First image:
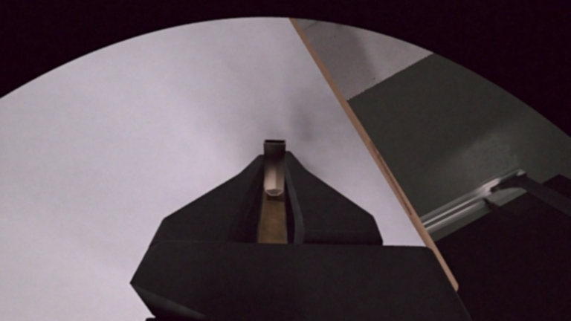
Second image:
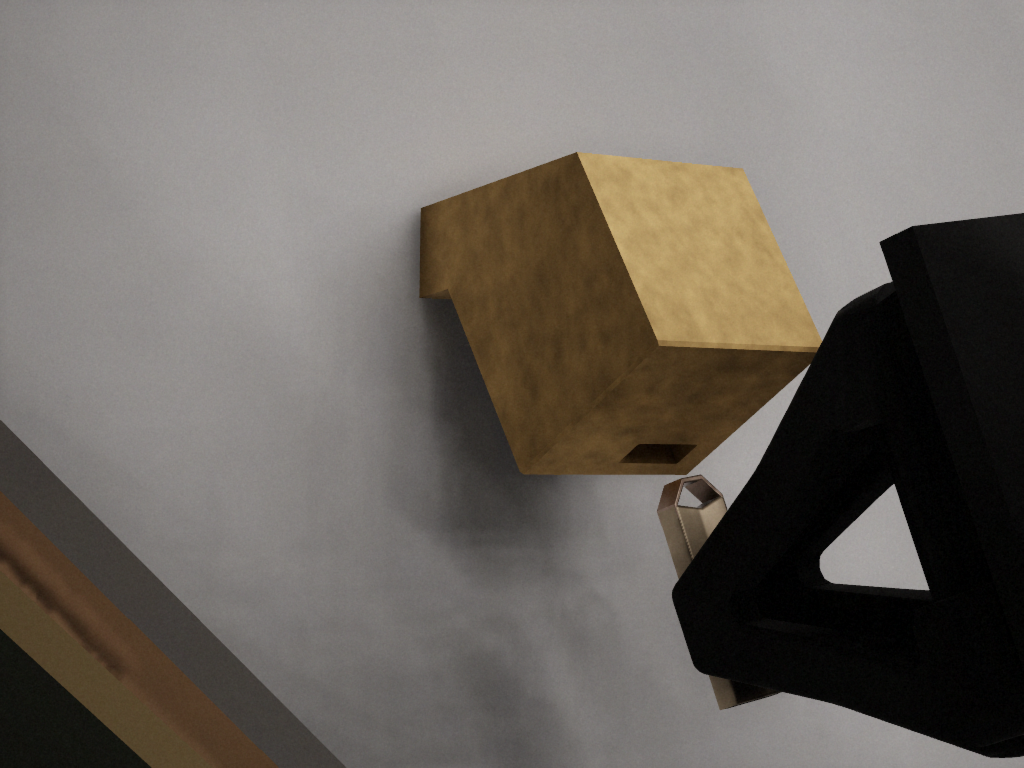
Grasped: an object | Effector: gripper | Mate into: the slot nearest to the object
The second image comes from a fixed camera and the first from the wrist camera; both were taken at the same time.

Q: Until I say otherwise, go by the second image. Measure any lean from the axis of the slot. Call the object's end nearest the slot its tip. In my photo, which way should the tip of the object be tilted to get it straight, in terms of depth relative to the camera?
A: Away from the camera
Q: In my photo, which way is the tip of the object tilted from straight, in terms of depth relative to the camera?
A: Toward the camera
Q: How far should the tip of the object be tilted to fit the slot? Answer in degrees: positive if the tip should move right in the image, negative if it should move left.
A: -5°
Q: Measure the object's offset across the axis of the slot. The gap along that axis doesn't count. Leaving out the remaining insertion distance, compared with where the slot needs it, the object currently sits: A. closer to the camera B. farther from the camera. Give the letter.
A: B
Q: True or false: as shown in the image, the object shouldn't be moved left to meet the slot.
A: False
